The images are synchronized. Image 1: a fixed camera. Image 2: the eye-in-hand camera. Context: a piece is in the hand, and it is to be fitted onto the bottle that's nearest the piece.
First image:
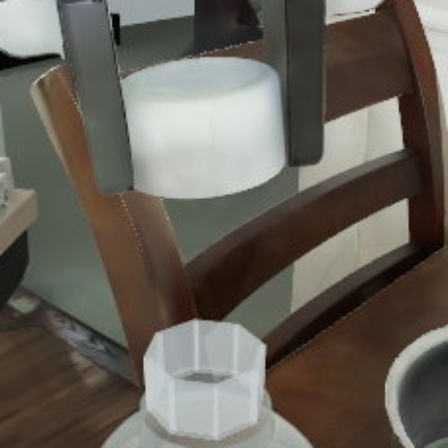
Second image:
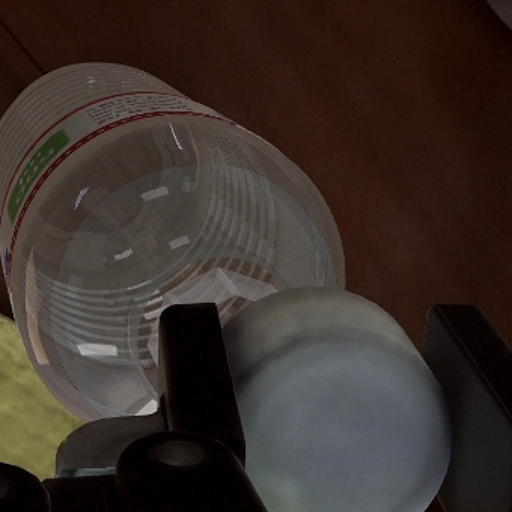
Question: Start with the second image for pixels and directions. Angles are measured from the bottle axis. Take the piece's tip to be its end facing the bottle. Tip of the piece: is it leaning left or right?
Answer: Right.
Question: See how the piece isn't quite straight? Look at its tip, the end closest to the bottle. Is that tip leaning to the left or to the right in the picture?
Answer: Right
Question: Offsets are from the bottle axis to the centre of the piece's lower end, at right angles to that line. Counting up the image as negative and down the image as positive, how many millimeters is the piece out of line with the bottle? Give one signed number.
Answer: -7.0 mm
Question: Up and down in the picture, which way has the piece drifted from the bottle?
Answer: Up
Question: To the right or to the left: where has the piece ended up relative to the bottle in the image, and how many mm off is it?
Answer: To the right, 0.8 mm
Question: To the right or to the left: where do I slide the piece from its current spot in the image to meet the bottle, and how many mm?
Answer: To the left, 0.8 mm
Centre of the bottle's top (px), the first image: (206, 351)
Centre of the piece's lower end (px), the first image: (204, 164)
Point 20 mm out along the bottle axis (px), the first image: (205, 261)
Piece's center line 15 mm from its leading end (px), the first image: (195, 86)
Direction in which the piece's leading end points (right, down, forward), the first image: [0.08, 0.80, 0.59]
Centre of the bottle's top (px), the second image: (238, 361)
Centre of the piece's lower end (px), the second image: (308, 395)
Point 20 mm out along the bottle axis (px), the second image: (269, 404)
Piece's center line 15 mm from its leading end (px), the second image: (330, 442)
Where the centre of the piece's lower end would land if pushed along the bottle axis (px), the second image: (243, 319)
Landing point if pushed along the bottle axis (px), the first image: (204, 332)
